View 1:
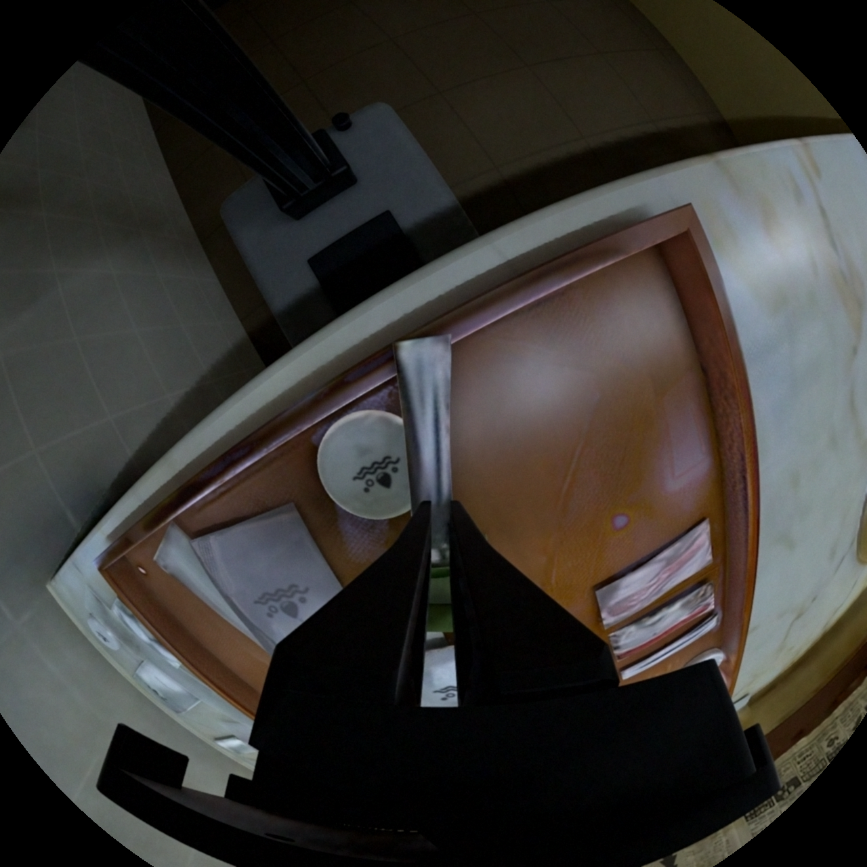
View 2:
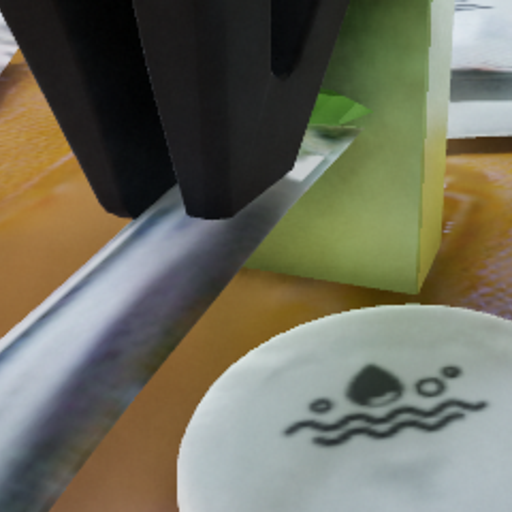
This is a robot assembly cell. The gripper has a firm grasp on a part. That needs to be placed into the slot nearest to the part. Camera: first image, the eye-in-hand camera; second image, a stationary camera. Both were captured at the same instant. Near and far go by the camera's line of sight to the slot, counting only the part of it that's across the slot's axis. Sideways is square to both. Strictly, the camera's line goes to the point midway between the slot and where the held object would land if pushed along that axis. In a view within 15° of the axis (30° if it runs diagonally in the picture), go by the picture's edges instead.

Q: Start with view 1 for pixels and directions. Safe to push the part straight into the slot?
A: No. Shift the part 2.1 mm towards the camera. Then push it straight in.
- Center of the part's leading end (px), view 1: (436, 569)
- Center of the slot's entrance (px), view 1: (435, 573)
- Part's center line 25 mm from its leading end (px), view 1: (432, 511)
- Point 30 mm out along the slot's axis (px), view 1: (431, 501)
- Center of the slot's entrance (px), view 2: (302, 105)
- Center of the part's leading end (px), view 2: (300, 121)
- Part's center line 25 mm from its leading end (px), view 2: (212, 212)
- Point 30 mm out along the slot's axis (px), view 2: (188, 215)
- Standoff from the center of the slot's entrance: 0.2 mm
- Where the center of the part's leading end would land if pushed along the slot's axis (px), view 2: (301, 121)
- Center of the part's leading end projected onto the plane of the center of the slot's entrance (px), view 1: (436, 570)
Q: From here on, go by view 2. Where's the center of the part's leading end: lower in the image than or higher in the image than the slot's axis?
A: Lower
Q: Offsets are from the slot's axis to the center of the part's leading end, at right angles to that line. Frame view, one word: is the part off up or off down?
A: down
